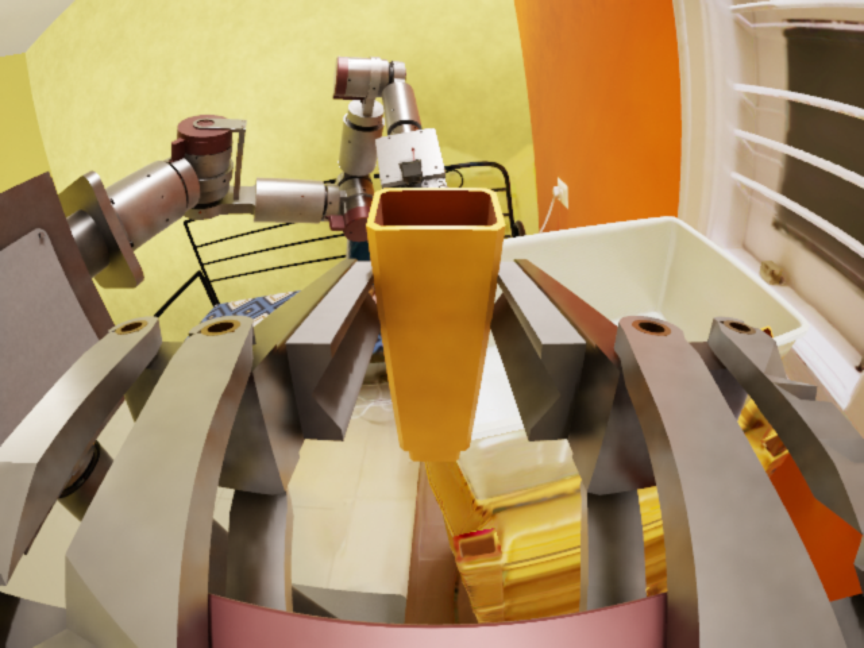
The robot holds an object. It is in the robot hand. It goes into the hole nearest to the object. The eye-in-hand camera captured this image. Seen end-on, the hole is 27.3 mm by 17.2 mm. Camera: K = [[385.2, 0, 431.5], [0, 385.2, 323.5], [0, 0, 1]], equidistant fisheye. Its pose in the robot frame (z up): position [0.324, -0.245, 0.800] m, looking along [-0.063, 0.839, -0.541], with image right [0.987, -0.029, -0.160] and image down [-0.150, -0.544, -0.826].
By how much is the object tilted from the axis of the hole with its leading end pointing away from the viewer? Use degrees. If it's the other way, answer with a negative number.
15
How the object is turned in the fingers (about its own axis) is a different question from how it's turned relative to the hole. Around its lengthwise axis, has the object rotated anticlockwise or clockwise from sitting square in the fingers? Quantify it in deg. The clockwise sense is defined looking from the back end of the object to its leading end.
0°
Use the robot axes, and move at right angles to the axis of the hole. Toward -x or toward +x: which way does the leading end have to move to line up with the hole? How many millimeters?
+x, 13.4 mm
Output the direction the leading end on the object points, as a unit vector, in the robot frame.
[-0.15, 0.24, -0.96]
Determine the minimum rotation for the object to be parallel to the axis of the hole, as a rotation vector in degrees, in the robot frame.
[-14, -8, 0]
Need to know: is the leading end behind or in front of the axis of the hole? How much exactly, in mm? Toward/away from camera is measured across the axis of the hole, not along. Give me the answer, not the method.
Behind, 7.2 mm
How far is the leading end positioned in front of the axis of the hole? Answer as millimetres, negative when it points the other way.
-7.2
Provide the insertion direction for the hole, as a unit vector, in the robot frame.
[0.00, 0.00, -1.00]
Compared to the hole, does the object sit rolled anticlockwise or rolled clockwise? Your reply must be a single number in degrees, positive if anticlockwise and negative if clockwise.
-6
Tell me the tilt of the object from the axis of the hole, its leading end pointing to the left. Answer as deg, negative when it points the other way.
7
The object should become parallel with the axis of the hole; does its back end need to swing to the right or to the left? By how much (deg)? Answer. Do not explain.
Left, 7°
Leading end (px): (434, 447)
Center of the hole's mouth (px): (477, 545)
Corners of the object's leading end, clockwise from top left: (410, 434), (458, 434), (459, 461), (409, 461)
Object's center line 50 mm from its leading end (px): (434, 399)
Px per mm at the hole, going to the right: 1.3
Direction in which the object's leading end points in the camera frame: [0.00, 0.68, 0.73]
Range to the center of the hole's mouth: 31.3 cm
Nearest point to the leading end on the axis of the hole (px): (460, 453)
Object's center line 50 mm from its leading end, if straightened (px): (417, 379)
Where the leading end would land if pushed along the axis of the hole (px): (459, 541)
